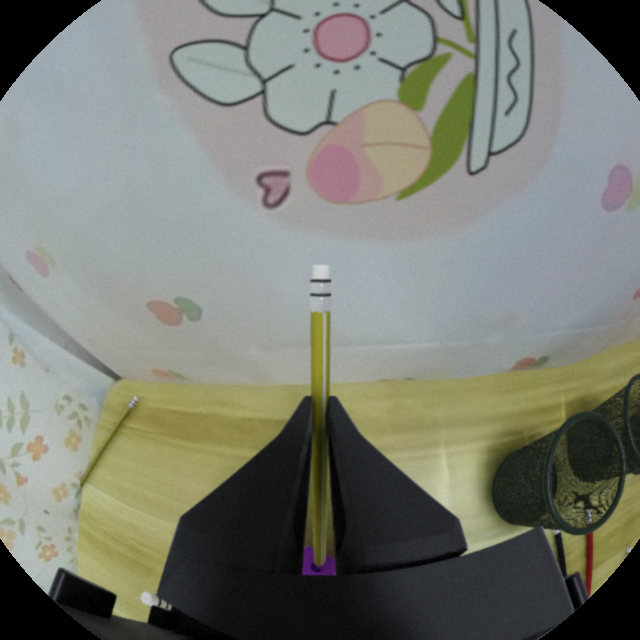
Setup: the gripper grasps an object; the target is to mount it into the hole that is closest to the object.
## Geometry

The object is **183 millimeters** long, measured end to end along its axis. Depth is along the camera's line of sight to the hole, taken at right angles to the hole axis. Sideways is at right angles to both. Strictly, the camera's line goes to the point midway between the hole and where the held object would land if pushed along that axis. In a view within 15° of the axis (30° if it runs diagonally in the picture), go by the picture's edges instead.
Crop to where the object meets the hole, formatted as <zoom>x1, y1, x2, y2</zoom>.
<zoom>260, 490, 360, 590</zoom>
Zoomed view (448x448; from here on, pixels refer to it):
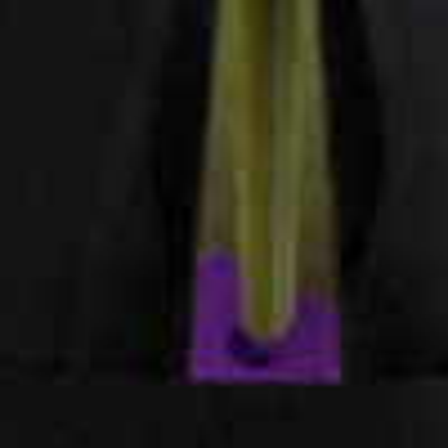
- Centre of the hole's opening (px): (254, 344)
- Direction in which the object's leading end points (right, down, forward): [0.00, 0.99, 0.15]
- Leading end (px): (267, 321)

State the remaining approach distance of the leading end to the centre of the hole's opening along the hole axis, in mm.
Hard to tell from this far: probably 10 to 33 mm. A closer look would help.

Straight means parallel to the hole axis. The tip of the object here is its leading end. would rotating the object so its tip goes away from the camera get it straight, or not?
yes

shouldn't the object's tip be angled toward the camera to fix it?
no

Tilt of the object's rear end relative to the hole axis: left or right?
Right

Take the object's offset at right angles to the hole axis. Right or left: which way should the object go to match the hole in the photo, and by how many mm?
Left, 3.4 mm

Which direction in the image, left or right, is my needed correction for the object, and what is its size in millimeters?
Left, 3.4 mm
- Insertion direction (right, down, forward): [0.11, 0.91, 0.39]
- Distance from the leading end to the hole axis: 3.5 mm
